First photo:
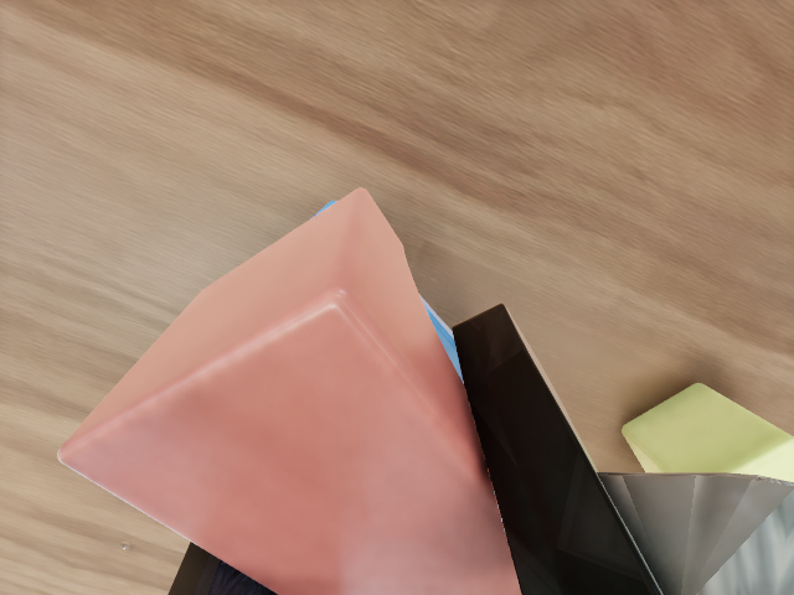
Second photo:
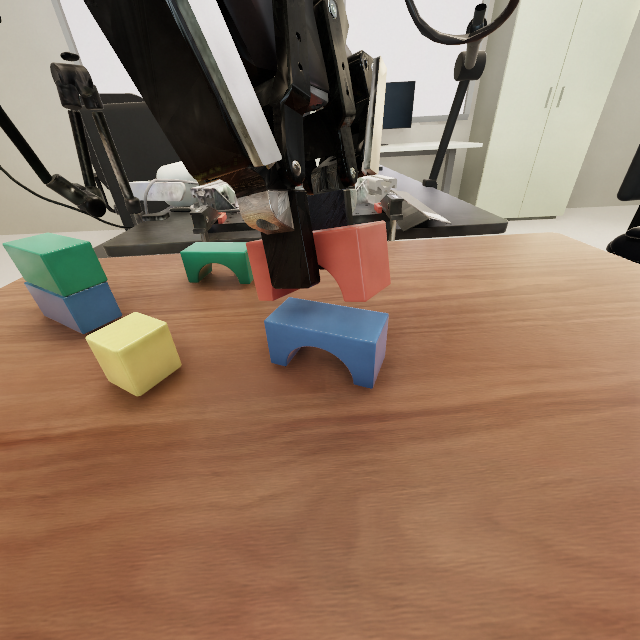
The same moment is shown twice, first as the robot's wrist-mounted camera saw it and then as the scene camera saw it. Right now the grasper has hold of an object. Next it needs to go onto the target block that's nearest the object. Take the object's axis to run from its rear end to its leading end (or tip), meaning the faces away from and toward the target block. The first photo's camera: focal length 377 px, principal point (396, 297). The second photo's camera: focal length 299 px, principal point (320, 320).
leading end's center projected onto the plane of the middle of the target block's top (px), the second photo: (323, 319)
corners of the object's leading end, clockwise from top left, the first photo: (200, 289), (363, 182), (535, 445), (408, 496)
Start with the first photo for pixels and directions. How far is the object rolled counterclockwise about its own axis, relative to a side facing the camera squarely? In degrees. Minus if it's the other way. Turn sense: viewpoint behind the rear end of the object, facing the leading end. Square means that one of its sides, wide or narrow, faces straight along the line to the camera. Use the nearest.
32
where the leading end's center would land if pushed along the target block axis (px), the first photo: (390, 346)
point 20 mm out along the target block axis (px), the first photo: (376, 403)
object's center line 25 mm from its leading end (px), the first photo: (393, 525)
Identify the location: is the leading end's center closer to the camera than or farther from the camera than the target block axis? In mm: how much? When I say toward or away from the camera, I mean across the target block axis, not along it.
closer, 1.9 mm
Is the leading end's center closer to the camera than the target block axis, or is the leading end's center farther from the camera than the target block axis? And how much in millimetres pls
closer, 1.9 mm
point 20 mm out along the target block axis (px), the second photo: (324, 281)
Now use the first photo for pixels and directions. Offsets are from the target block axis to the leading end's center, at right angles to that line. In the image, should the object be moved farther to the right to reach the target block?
No
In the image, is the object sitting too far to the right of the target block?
Yes
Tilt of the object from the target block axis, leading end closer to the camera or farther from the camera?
closer
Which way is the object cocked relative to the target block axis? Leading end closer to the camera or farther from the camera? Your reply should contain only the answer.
closer
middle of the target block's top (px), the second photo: (326, 316)
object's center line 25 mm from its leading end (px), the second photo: (314, 241)
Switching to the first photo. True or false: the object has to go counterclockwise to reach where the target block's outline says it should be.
True.
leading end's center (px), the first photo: (391, 378)
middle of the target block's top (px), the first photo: (378, 354)
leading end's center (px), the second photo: (322, 293)
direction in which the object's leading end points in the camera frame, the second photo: [0.15, 0.94, 0.31]
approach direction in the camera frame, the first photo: [-0.03, -0.24, 0.97]
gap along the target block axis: 15.1 mm
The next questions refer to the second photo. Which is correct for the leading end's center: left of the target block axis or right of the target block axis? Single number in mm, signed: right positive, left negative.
-1.4
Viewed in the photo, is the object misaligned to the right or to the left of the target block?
Left
